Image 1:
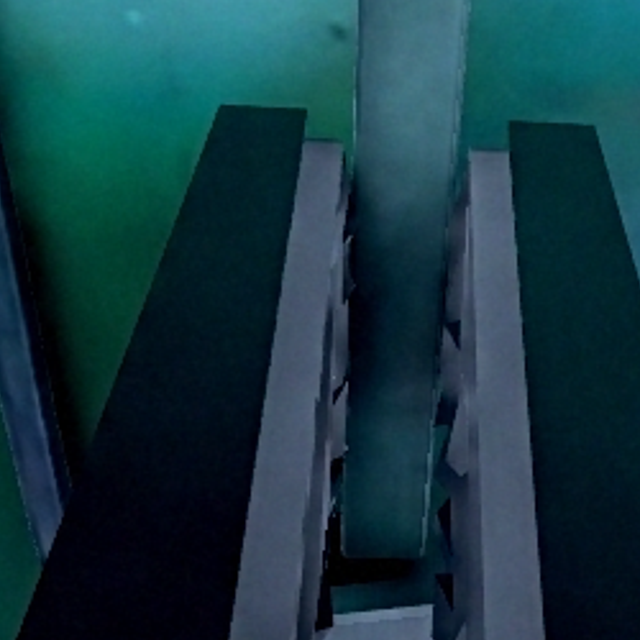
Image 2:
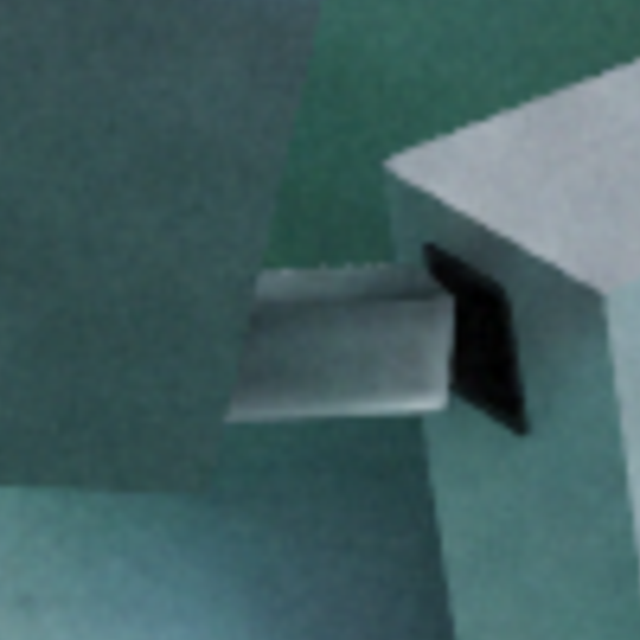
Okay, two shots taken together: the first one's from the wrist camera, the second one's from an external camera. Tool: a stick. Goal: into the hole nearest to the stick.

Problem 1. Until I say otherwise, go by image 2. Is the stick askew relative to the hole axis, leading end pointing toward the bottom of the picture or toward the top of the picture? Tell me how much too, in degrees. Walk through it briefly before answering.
Leading end at [433, 336]
10 mm back along its center line: [217, 348]
If it were straight, that would be at [236, 416]
The difference has a component of 70.3 px toward the top of the picture
At about 23.24 px/mm, that's 70.3 / 23.24 = 3.0 mm
Its rear end leans asin(3.0 / 10) = 17° that way, so its leading end points toward the bottom of the picture
Answer: Down, 17 deg
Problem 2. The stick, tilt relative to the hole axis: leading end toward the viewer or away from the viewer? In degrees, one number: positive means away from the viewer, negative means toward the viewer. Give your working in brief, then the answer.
If it were straight, the stick would be seen about 66° from end-on
It's seen about 68° from end-on
Its rear end leans 68 - 66 = 2° away from the viewer, so its leading end points toward the viewer
Answer: -2
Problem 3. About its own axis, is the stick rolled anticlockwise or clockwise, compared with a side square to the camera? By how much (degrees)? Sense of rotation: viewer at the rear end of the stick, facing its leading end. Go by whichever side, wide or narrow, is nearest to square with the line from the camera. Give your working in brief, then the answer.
Across its leading end, its midline runs from [428, 394] to [438, 277]
Square to the camera, that would run from [436, 398] to [429, 274]
So it's rolled about 21° clockwise
Answer: Clockwise, 21 deg
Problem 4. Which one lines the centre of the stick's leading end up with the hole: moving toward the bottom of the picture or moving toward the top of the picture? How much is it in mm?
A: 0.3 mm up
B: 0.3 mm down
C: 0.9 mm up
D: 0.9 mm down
D
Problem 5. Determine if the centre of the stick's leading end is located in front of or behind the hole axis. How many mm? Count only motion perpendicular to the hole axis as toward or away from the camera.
Behind, 1.7 mm
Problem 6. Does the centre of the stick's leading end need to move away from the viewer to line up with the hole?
No
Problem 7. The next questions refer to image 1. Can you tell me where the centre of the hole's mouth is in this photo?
[355, 545]
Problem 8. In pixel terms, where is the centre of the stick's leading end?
[382, 526]
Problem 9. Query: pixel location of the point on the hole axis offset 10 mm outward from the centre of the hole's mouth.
[332, 402]
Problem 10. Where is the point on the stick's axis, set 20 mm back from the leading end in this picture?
[397, 268]
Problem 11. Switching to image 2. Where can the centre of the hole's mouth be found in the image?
[476, 339]
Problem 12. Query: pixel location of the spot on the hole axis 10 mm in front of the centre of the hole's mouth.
[279, 420]
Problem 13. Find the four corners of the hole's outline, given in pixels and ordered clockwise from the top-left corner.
[432, 257], [502, 298], [520, 422], [451, 378]
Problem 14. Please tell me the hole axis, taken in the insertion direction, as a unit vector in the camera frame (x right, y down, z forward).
[0.86, -0.37, 0.36]
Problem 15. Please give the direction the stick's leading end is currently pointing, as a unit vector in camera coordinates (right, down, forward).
[0.94, -0.08, 0.33]
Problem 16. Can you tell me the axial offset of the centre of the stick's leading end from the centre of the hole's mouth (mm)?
1.1 mm
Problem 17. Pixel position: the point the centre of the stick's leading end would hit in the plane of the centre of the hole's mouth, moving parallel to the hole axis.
[454, 327]
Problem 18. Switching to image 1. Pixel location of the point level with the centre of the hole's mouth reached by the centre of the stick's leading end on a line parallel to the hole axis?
[385, 541]
